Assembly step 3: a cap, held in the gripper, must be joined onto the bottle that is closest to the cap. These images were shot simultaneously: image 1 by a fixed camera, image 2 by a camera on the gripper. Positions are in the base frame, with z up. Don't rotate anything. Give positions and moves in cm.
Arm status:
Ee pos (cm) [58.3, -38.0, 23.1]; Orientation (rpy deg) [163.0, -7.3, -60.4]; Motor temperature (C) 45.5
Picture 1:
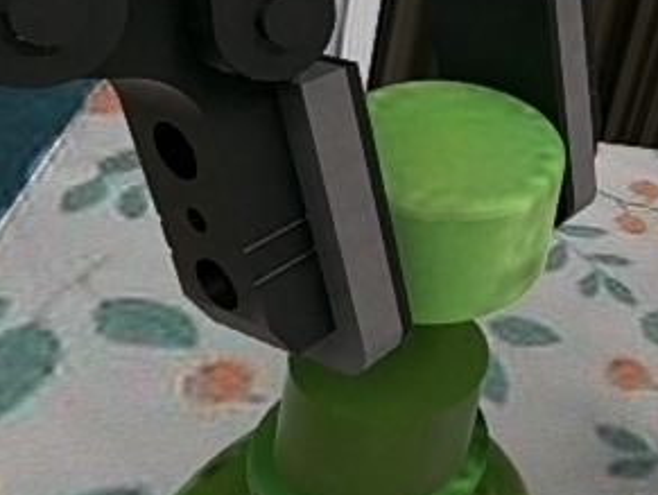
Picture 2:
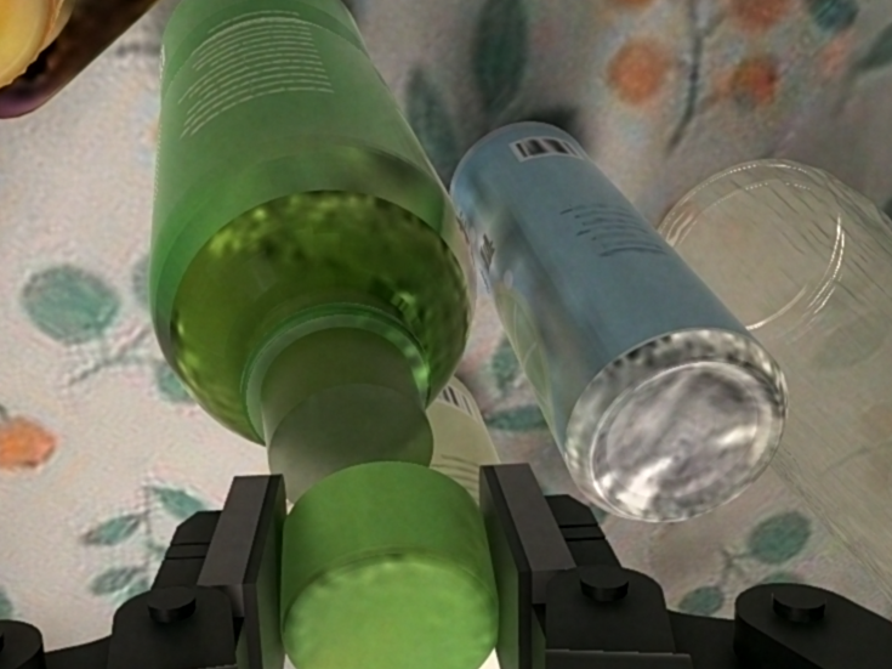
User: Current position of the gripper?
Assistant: [58.3, -38.0, 23.1]
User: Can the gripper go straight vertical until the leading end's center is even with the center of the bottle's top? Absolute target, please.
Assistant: [58.3, -38.0, 21.2]
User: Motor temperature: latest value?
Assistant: 45.5 C
